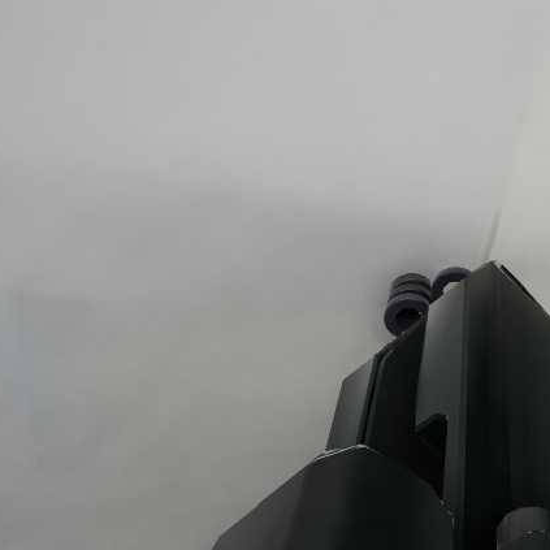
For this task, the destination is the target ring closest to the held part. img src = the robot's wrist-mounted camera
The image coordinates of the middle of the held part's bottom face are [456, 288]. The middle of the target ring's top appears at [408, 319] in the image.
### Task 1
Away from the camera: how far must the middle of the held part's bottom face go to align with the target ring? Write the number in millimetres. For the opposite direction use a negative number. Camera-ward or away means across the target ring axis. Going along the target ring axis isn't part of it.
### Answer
7.1

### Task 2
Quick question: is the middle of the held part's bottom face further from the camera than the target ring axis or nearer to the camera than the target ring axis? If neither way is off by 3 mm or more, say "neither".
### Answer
nearer

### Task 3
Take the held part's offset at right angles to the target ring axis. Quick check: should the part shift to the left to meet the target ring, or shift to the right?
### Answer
It should shift to the left.

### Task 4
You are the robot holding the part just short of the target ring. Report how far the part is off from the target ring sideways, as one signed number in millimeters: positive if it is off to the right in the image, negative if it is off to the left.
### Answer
+9.4 mm

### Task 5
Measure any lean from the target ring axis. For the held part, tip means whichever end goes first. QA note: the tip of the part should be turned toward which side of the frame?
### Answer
Left

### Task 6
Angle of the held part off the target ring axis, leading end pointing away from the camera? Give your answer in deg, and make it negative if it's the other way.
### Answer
1

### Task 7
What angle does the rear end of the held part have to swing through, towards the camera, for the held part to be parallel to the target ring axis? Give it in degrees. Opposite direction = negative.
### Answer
-1

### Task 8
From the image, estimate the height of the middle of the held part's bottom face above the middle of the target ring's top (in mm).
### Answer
2.1 mm

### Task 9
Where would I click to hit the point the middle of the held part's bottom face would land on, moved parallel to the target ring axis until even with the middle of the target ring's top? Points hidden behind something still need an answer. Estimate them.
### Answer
[455, 283]
